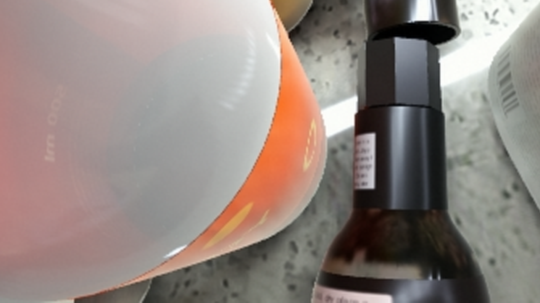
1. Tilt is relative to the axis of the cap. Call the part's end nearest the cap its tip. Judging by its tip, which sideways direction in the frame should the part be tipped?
Left
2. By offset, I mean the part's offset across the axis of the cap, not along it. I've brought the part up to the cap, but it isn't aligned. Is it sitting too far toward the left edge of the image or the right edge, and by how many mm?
The left edge, 6 mm
